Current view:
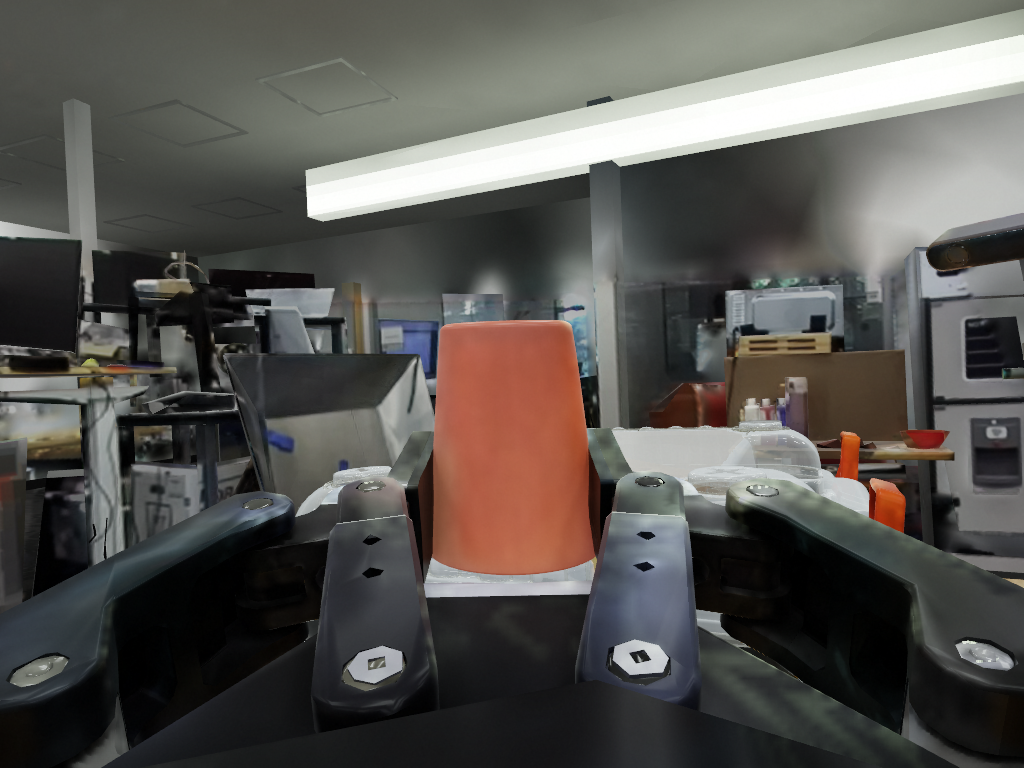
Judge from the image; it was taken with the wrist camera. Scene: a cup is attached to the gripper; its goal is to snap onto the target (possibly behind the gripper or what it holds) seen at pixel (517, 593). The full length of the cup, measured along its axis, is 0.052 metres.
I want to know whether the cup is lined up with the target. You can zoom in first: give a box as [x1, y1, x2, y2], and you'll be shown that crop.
[180, 270, 620, 710]
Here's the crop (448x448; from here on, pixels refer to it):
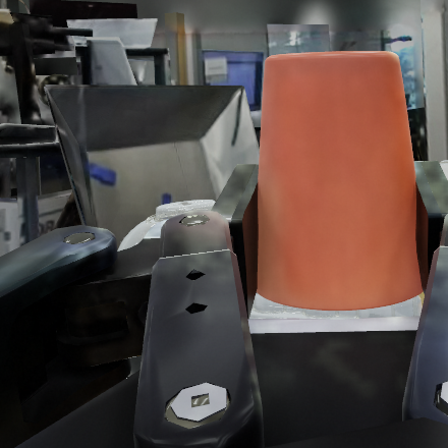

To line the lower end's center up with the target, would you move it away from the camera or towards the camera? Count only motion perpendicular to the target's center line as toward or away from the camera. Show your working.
Lower end at (340, 281), target at (343, 329)
Gap along the axis ≈ 10.2 mm
Pushed straight on, it lands at (342, 326)
Its miss has a component of 3.5 px away from the camera
Scale that way ≈ 1.46 px/mm
Offset = 3.5 / 1.46 = 2.4 mm
So: Towards

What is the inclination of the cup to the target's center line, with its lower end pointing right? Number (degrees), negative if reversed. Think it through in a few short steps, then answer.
Lower end at (340, 281)
50 mm back along its center line: (331, 64)
If it were straight, that would be at (330, 64)
The difference has a component of 0.9 px right
At about 4.4 px/mm, that's 0.9 / 4.4 = 0.2 mm
Its top leans asin(0.2 / 50) = 0° that way
So: 0

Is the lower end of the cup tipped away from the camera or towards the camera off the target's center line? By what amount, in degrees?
Away, 3°

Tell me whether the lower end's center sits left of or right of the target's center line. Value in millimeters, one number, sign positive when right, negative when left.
-0.1

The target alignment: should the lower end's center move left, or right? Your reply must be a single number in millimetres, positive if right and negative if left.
+0.1
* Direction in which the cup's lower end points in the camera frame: [0.04, 1.00, 0.07]
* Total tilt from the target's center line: 3°
